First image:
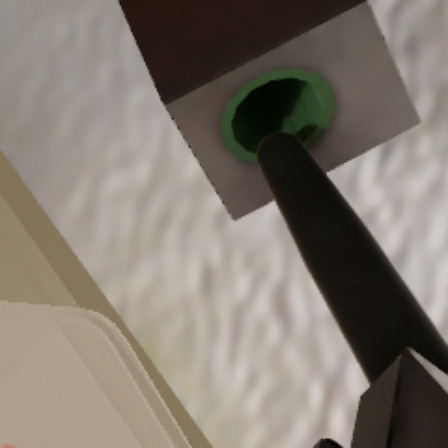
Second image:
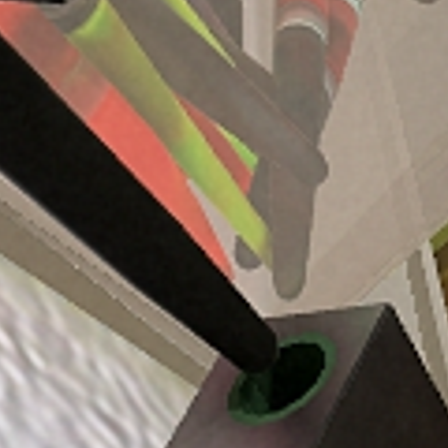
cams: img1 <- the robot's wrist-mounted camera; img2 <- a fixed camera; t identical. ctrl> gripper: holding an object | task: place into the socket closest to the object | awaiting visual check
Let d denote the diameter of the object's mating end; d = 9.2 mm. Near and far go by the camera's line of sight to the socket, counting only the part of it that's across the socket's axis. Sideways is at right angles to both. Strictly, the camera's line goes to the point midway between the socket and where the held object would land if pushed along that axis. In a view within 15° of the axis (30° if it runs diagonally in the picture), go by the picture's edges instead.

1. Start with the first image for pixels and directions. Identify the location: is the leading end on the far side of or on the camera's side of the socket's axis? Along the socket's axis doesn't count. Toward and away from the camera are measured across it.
Far side

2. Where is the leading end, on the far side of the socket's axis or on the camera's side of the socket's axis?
Far side

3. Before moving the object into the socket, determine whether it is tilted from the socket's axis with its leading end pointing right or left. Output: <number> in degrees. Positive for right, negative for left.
-4

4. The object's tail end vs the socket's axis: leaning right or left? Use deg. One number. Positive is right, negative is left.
4

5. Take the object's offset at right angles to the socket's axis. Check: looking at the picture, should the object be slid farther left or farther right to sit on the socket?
Farther right

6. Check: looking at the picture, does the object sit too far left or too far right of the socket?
Too far left

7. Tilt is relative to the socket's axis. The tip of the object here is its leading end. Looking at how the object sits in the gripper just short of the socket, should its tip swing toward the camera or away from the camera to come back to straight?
Its tip should swing 15° away from the camera.

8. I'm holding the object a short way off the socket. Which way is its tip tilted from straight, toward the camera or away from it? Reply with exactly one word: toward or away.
toward

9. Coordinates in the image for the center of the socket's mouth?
[278, 116]

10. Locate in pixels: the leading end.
[272, 141]

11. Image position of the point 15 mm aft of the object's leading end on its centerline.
[335, 244]

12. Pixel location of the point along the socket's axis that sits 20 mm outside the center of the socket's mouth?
[339, 236]

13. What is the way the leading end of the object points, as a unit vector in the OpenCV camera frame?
[-0.49, -0.70, 0.52]

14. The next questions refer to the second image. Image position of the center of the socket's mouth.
[281, 378]

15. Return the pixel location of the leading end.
[268, 361]

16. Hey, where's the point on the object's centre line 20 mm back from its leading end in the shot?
[118, 219]

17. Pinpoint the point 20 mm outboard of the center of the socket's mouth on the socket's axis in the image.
[172, 211]

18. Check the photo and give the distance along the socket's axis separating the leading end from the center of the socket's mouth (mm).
1

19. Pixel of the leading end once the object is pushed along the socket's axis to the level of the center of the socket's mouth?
[272, 367]

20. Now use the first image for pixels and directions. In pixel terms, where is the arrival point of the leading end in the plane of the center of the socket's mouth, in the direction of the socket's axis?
[270, 137]
